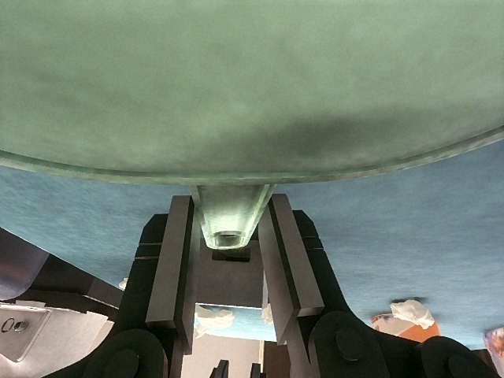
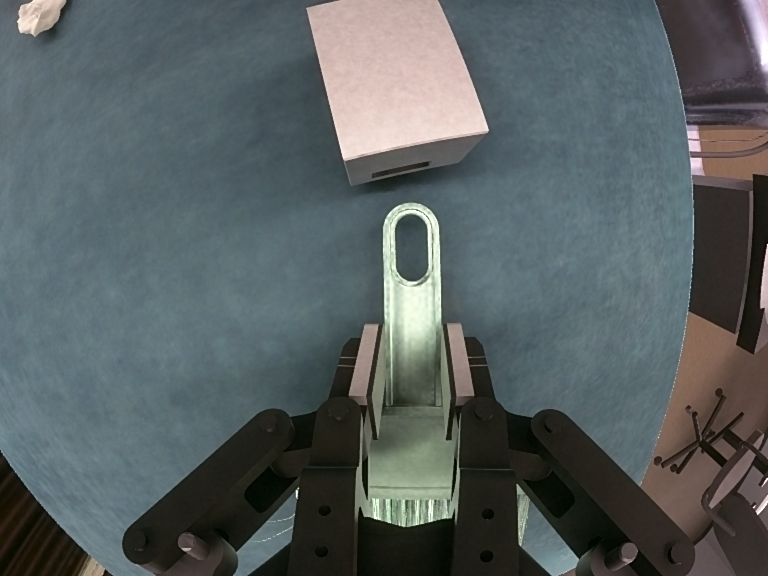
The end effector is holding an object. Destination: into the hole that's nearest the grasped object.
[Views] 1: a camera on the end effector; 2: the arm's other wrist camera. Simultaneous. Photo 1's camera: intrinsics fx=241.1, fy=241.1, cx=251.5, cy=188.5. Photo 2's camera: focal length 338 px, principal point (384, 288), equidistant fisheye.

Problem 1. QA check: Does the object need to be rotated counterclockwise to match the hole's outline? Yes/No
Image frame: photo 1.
No

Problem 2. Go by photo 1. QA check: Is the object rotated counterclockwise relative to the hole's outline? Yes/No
Yes

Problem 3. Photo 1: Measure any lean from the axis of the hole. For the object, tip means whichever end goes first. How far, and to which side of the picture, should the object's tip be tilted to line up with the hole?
12.5° to the right

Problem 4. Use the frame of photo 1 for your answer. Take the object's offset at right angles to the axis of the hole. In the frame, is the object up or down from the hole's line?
It's up from the line in the frame.
